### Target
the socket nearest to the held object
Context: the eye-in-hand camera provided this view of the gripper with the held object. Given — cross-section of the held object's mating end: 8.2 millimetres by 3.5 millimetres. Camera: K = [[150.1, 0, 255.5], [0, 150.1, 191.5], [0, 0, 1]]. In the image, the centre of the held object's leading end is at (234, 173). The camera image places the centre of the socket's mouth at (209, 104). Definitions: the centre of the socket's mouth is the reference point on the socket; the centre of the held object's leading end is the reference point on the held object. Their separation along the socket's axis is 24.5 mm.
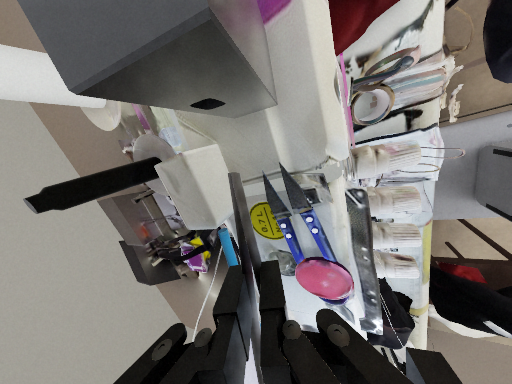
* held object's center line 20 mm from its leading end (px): (243, 222)
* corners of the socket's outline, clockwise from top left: (186, 106), (209, 97), (227, 103), (208, 110)
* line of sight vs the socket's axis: 76.8°
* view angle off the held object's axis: 82.6°
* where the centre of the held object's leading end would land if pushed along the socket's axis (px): (214, 105)
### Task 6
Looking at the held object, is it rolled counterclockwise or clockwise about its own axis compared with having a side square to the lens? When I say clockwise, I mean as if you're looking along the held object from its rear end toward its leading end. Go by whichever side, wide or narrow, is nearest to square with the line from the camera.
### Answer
counterclockwise
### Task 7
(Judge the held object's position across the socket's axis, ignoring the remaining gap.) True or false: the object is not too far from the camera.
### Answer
False
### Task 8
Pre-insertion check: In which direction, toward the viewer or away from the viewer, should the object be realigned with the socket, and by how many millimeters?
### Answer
Toward the viewer, 2.0 mm
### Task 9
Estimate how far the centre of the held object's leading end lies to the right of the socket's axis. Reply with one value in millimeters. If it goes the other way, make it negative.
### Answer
1.5
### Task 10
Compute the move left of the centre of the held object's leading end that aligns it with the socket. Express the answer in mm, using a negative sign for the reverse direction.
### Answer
1.5
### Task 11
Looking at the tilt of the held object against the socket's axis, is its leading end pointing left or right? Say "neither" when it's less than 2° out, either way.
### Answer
right
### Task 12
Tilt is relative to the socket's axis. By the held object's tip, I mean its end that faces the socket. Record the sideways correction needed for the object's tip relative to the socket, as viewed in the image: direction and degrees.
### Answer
Left, 5.7°
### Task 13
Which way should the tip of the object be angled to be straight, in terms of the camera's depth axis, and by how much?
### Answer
Toward the camera, 17.7°
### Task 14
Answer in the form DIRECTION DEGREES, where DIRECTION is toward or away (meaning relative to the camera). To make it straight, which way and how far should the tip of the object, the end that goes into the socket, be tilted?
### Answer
toward 17.7
